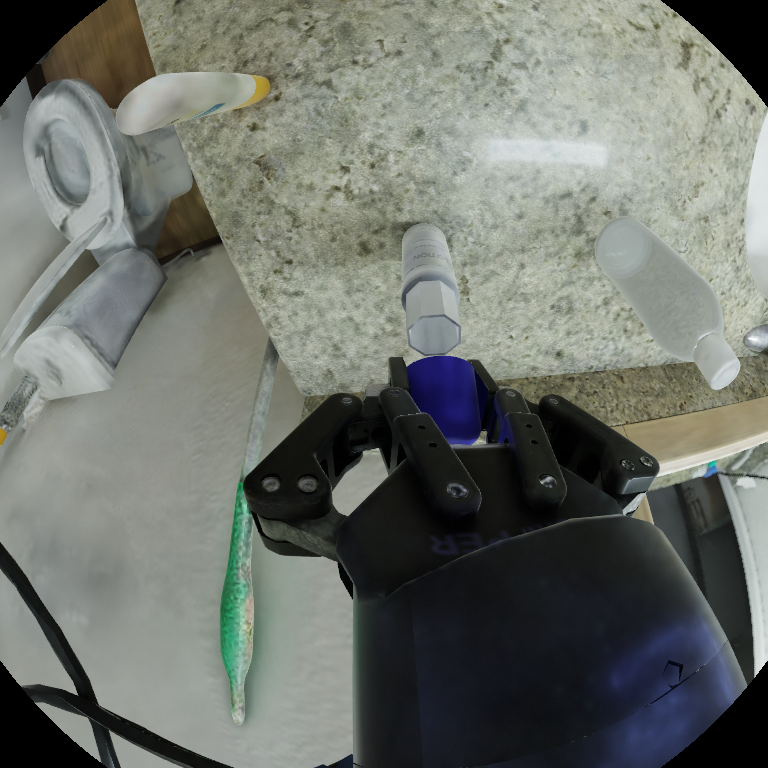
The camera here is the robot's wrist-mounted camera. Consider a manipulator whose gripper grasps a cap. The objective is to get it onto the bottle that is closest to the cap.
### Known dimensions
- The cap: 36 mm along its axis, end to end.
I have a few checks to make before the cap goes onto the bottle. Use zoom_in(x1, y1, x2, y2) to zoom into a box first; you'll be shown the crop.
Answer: zoom_in(290, 270, 500, 480)
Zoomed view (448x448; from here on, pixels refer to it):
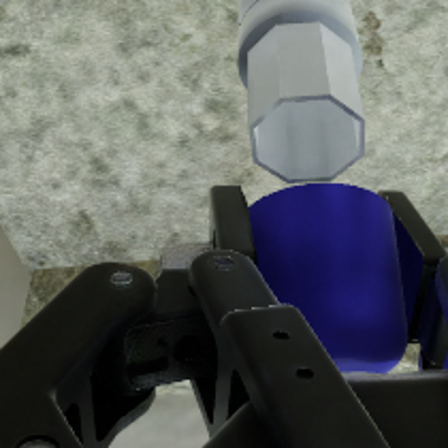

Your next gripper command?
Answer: Tilt the cap's back end 13 degrees to the near side, pivoting on its leading end. Move the cap 7.1 mm to the near side. Then guide it straight on.

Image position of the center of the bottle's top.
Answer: [307, 141]

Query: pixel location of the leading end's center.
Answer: [315, 225]

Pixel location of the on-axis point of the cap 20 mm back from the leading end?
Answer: [322, 304]

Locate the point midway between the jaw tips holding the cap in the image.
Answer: [304, 223]

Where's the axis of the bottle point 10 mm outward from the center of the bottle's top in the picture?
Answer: [310, 169]

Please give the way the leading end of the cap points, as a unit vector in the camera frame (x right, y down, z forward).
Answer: [0.00, -0.88, 0.47]

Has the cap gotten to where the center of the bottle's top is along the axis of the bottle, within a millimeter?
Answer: No

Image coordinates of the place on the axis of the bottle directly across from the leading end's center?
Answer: [313, 204]

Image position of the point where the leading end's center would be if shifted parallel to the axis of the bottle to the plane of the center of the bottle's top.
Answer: [309, 162]

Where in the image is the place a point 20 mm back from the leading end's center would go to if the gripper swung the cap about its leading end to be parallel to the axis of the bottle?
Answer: [321, 294]
